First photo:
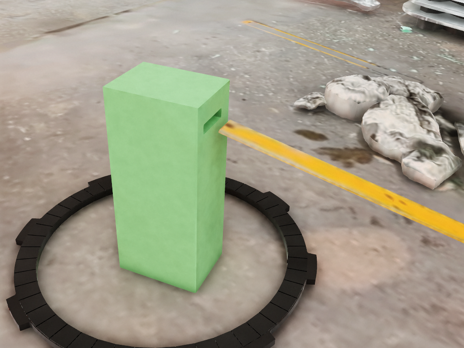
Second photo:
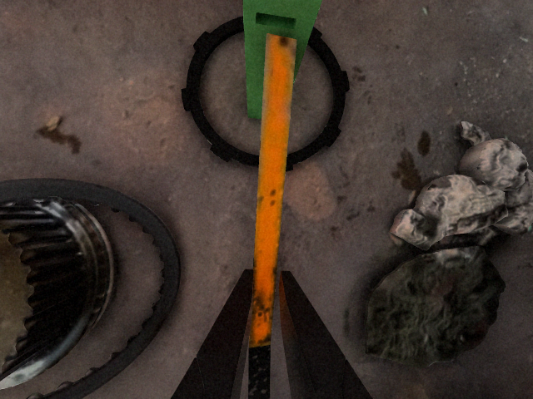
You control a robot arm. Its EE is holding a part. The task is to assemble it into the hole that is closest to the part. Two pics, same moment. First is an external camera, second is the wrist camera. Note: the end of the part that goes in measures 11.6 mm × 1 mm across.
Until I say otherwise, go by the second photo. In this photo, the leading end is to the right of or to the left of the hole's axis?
Right
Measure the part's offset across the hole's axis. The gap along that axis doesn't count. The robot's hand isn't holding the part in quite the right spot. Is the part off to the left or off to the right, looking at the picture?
It's off to the right.
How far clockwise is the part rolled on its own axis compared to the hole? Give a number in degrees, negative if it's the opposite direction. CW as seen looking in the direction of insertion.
7.3
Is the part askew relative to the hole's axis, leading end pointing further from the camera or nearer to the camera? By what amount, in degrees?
13.1° nearer
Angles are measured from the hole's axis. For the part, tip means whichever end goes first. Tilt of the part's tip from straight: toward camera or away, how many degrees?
Toward, 13.1°
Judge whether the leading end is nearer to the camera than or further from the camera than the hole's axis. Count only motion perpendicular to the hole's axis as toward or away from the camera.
Further
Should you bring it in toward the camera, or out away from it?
In toward the camera
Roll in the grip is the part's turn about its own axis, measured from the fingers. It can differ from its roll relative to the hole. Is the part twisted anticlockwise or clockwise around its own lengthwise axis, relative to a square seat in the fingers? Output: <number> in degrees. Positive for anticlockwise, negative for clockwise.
-9.1
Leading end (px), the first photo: (223, 125)
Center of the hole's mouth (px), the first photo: (212, 120)
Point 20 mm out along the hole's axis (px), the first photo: (270, 134)
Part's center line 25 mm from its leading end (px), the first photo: (293, 156)
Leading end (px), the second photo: (281, 36)
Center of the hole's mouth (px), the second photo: (275, 21)
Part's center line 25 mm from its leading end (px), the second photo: (277, 110)
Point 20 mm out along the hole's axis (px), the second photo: (272, 75)
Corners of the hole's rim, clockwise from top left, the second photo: (255, 12), (296, 18), (294, 29), (255, 23)
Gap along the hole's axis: 3 mm
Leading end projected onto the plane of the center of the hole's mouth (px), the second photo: (282, 29)
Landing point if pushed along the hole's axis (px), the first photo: (215, 123)
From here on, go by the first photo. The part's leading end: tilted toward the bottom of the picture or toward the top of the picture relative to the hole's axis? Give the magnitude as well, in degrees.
10.6° up
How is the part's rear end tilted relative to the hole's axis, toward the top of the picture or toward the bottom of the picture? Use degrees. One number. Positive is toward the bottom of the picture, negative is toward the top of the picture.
10.6
